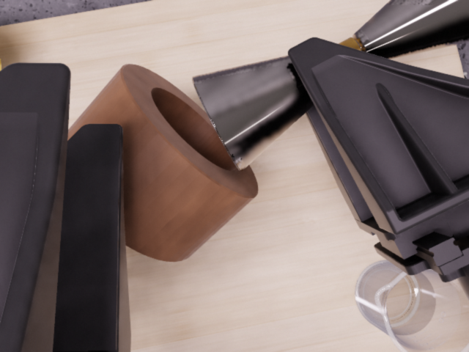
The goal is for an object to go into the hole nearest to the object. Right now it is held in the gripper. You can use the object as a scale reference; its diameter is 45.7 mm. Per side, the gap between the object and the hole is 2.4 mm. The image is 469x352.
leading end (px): [216, 125]
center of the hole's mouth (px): [195, 128]
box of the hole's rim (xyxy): [151, 87, 236, 170]
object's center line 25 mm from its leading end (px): [268, 98]
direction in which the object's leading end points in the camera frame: [-0.89, 0.45, 0.08]
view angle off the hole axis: 75°
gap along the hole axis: 8.6 mm
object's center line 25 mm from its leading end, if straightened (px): [257, 83]
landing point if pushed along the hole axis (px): [203, 138]
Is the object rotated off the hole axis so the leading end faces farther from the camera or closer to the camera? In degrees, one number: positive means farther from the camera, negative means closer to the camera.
-8
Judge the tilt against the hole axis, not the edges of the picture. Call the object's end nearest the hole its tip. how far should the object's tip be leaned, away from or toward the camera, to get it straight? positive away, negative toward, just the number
+8°
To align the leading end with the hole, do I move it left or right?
left
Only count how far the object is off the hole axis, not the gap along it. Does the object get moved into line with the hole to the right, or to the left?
left
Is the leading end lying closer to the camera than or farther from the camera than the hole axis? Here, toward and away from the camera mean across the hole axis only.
closer
